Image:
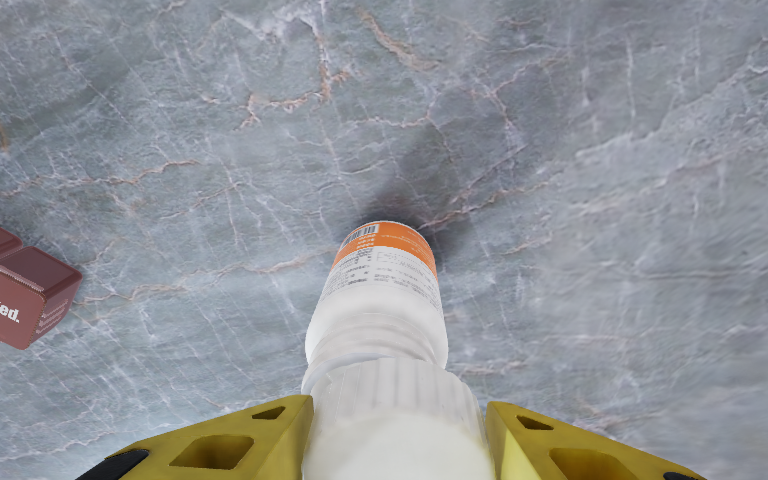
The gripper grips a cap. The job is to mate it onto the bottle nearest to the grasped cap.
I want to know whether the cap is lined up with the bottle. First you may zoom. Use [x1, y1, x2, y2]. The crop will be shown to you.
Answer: [200, 150, 530, 480]
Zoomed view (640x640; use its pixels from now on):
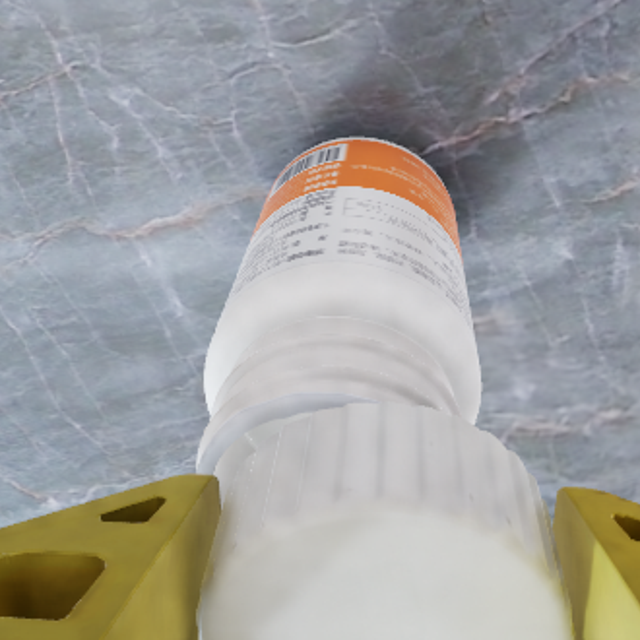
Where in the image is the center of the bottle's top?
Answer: [329, 505]
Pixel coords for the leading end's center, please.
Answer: [384, 535]
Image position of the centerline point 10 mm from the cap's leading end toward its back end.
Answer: [383, 607]
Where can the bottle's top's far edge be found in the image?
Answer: [325, 598]
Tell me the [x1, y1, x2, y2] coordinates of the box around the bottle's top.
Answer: [192, 397, 466, 598]
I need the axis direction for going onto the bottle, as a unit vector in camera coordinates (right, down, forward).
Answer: [0.05, -0.41, 0.91]
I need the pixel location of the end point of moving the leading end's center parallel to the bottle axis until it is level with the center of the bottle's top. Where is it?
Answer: [384, 520]
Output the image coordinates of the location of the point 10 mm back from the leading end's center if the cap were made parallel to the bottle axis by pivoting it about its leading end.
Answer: [382, 611]
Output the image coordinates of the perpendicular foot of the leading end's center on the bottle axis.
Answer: [327, 520]
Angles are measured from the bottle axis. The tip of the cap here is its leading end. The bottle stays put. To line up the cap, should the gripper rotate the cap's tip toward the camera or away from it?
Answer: Rotate the tip 4° toward the camera.
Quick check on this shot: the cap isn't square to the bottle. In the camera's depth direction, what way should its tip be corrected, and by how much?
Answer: Toward the camera, 4°
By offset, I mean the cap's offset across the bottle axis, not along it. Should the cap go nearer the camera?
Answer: Yes
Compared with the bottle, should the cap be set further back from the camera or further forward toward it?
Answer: Further forward
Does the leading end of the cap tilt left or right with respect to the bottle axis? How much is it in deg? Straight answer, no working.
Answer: 0°
